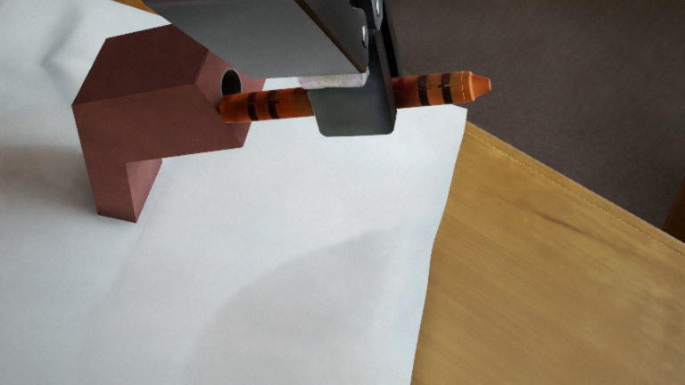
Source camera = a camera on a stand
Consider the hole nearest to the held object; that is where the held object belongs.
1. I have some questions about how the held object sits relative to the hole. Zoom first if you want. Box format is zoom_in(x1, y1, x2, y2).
zoom_in(180, 40, 340, 200)
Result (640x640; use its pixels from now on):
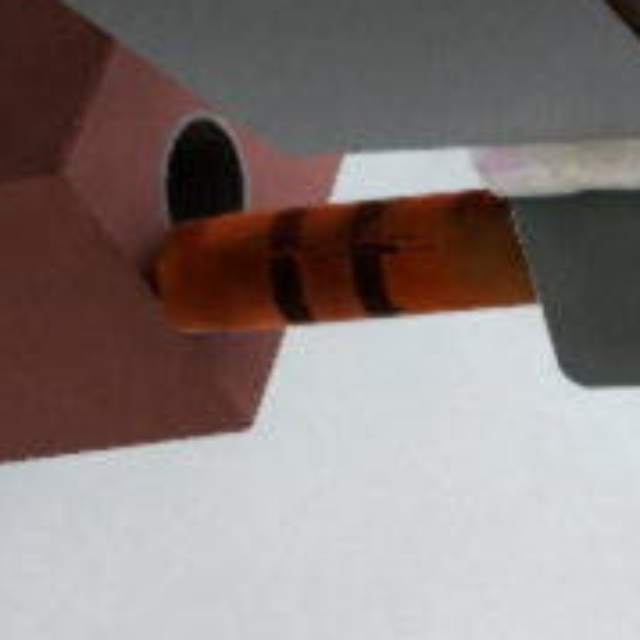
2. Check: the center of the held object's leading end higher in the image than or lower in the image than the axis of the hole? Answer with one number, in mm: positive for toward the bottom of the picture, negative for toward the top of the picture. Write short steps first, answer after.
Leading end at [177, 277], hole at [205, 190]
Gap along the axis ≈ 1.0 mm
Pushed straight in, it lands at [166, 279]
Its miss has a component of 81.2 px toward the bottom of the picture
Scale that way ≈ 13.08 px/mm
Offset = 81.2 / 13.08 = 6.2 mm
=> 6.2
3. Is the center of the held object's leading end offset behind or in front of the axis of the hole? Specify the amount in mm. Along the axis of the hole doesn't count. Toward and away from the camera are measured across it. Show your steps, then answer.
Leading end at [177, 277], hole at [205, 190]
Gap along the axis ≈ 1.0 mm
Pushed straight in, it lands at [166, 279]
Its miss has a component of 54.7 px toward the viewer
Scale that way ≈ 7.0 px/mm
Offset = 54.7 / 7.0 = 7.8 mm
=> In front, 7.8 mm
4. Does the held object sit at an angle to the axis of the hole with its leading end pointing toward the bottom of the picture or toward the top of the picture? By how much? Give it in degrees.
Up, 3°
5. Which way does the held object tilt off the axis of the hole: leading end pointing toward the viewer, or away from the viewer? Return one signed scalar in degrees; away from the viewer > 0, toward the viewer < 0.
-8
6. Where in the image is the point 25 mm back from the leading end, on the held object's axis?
[486, 247]
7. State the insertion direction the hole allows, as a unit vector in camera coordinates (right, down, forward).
[-0.90, 0.09, 0.43]
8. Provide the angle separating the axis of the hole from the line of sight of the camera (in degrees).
58°
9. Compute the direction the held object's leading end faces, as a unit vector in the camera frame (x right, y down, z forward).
[-0.95, 0.06, 0.30]
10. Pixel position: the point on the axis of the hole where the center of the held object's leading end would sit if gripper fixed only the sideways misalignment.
[217, 188]
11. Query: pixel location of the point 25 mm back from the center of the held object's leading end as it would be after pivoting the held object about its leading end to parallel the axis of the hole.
[465, 231]
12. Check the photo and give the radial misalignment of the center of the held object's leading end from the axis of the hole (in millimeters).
10.0 mm
